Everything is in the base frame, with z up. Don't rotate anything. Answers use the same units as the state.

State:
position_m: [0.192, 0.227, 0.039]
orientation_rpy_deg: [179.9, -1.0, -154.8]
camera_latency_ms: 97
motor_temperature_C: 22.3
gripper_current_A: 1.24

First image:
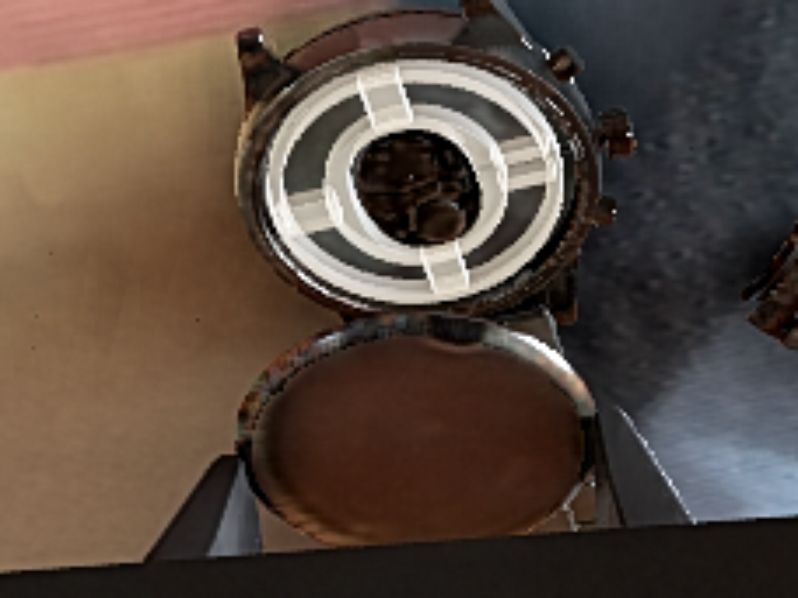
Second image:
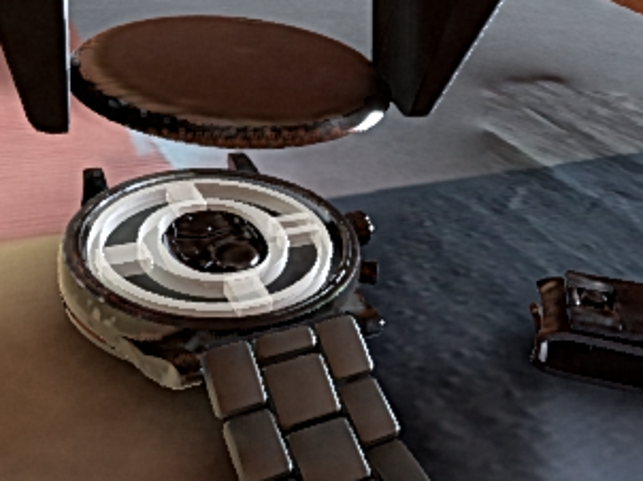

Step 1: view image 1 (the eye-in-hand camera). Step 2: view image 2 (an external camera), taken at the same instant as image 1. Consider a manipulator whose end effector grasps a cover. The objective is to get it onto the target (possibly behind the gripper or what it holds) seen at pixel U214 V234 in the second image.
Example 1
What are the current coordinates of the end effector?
[0.192, 0.227, 0.039]

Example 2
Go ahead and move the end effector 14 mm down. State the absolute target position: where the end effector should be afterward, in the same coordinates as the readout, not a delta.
[0.192, 0.227, 0.025]
